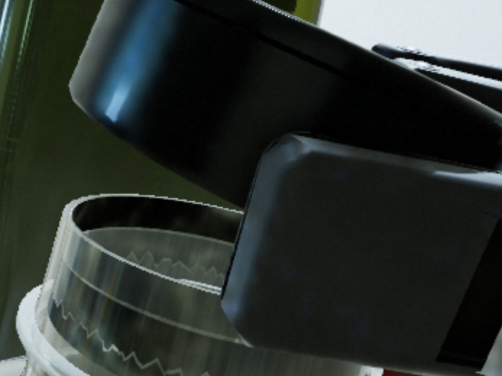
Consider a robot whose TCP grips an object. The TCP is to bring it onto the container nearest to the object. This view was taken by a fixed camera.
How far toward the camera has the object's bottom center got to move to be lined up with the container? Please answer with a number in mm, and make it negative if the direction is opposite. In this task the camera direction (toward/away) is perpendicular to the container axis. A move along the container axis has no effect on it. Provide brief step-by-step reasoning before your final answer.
Bottom at (251, 169), container at (228, 241)
Gap along the axis ≈ 11.6 mm
Pushed straight on, it lands at (230, 248)
Its miss has a component of 6.2 px toward the camera
Scale that way ≈ 1.79 px/mm
Offset = 6.2 / 1.79 = 3.5 mm
Answer: -3.5
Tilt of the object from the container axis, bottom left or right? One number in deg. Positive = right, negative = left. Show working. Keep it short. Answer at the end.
Bottom at (251, 169)
10 mm back along its center line: (286, 102)
If it were straight, that would be at (271, 97)
The difference has a component of 15.3 px right
At about 7.65 px/mm, that's 15.3 / 7.65 = 2.0 mm
Its top leans asin(2.0 / 10) = 12° that way, so its bottom points left
Answer: -12
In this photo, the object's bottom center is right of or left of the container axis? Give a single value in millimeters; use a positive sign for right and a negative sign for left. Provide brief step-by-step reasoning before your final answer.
Bottom at (251, 169), container at (228, 241)
Gap along the axis ≈ 11.6 mm
Pushed straight on, it lands at (230, 248)
Its miss has a component of 3.9 px right
Scale that way ≈ 7.13 px/mm
Offset = 3.9 / 7.13 = 0.5 mm
Answer: +0.5
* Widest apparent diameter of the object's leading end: 416 px
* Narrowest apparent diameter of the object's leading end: 66 px
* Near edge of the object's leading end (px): (241, 209)
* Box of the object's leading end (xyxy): [66, 83, 444, 275]
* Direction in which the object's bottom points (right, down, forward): [-0.40, 0.87, 0.28]
